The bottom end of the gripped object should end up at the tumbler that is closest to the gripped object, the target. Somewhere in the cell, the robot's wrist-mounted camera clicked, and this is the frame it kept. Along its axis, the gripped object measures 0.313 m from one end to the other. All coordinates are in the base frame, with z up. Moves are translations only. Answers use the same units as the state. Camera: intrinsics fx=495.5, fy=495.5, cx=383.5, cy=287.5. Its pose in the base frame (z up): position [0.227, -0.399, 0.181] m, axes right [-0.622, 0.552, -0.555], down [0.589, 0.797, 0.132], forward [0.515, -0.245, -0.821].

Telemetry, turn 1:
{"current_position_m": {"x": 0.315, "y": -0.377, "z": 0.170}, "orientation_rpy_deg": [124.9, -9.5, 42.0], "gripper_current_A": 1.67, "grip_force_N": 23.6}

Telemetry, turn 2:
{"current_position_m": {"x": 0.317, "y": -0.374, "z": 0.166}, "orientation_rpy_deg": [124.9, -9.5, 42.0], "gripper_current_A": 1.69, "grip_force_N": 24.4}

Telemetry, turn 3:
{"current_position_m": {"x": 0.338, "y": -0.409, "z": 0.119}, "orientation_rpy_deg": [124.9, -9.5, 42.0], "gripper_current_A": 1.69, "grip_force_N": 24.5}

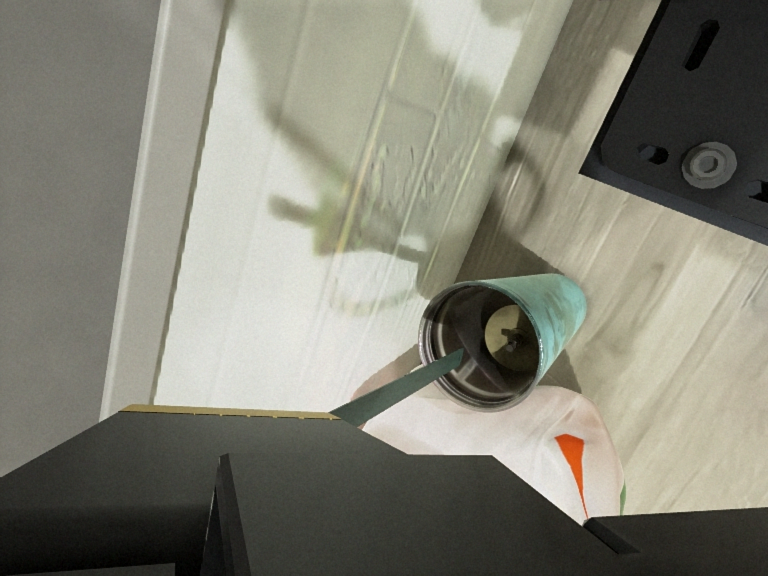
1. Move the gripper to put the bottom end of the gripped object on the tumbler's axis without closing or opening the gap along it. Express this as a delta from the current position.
{"x": -0.009, "y": 0.001, "z": 0.000}
